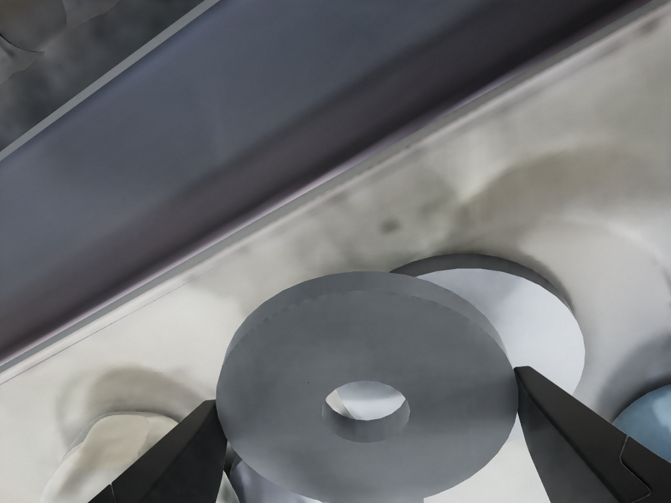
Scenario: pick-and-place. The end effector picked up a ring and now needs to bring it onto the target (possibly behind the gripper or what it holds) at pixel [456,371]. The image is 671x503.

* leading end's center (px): (365, 390)
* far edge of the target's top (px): (461, 453)
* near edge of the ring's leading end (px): (344, 272)

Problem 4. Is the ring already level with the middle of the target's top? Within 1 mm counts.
no
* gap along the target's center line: 21 mm
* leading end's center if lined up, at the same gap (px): (467, 426)
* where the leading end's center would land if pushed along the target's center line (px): (364, 337)

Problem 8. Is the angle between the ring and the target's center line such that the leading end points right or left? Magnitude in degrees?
0.7° left

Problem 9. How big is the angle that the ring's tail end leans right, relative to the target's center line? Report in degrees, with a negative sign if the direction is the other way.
0.7

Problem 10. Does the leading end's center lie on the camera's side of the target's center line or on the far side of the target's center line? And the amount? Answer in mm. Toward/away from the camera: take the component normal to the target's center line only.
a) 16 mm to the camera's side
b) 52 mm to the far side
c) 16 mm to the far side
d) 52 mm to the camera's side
a

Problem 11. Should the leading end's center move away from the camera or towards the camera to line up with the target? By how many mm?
16 mm away
